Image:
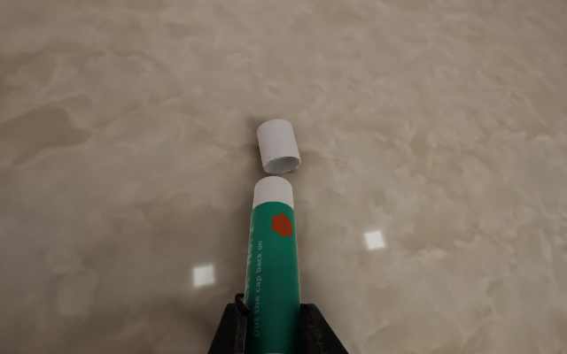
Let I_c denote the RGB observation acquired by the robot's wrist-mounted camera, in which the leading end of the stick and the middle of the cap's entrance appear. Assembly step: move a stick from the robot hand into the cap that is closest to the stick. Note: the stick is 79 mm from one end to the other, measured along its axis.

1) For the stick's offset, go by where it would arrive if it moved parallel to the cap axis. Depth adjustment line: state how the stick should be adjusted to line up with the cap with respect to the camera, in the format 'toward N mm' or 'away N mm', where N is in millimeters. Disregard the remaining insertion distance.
away 3.2 mm
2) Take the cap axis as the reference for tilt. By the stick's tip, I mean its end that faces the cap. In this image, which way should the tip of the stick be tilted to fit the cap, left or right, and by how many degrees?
Left, 7.7 degrees
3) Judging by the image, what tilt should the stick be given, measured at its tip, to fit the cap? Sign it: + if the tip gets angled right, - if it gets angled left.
-7.7°
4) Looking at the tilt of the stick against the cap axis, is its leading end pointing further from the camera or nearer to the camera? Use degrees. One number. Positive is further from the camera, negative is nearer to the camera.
25.1
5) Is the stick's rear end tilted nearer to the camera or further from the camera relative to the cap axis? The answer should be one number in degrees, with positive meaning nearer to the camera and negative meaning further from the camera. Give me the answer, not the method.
25.1
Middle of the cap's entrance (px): (282, 165)
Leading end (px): (273, 189)
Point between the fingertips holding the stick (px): (271, 319)
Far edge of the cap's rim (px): (283, 172)
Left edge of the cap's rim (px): (264, 168)
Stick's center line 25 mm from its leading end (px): (273, 233)
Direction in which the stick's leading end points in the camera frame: [-0.02, -0.69, 0.72]
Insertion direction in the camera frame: [-0.20, -0.91, 0.37]
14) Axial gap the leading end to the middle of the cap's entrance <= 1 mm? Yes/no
No
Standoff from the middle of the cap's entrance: 12.8 mm
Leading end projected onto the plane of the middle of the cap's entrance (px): (268, 165)
